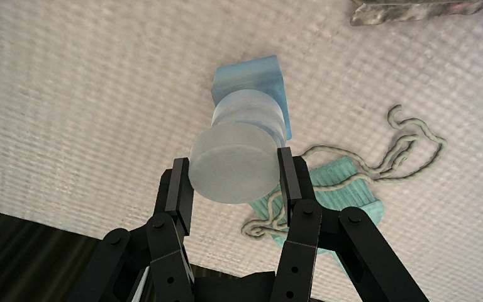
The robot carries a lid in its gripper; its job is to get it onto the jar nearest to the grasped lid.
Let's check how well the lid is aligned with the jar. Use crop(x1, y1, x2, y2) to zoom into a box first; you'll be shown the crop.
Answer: crop(170, 40, 370, 240)
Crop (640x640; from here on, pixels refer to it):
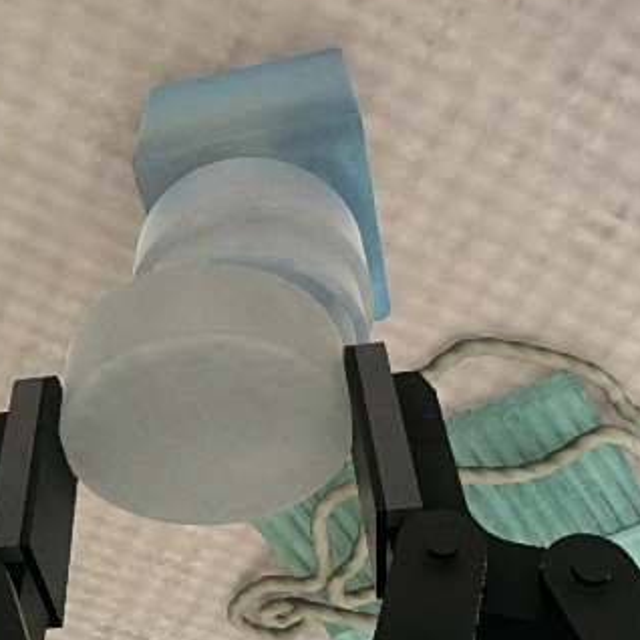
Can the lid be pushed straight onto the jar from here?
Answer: Not yet. Swing the lid's tail end 2 degrees left and 13 degrees to the near side, pivoting on its leading end. Move the lid 8.6 mm right and 3.1 mm to the far side. Then push it straight on.
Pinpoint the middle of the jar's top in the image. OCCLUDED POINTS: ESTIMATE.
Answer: (251, 359)
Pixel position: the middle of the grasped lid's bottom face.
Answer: (205, 365)
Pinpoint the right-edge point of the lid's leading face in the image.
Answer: (343, 363)
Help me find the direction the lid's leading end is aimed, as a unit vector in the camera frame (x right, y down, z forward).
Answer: [-0.03, -0.72, 0.70]
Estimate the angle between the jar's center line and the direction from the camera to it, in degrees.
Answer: 33
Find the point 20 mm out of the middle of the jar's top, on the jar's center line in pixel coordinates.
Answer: (253, 422)
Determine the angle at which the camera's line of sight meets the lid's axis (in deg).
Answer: 46
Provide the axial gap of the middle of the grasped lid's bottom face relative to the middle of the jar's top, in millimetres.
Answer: 6.9
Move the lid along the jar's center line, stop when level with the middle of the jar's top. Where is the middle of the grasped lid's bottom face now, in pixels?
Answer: (206, 345)
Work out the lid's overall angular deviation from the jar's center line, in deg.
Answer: 13
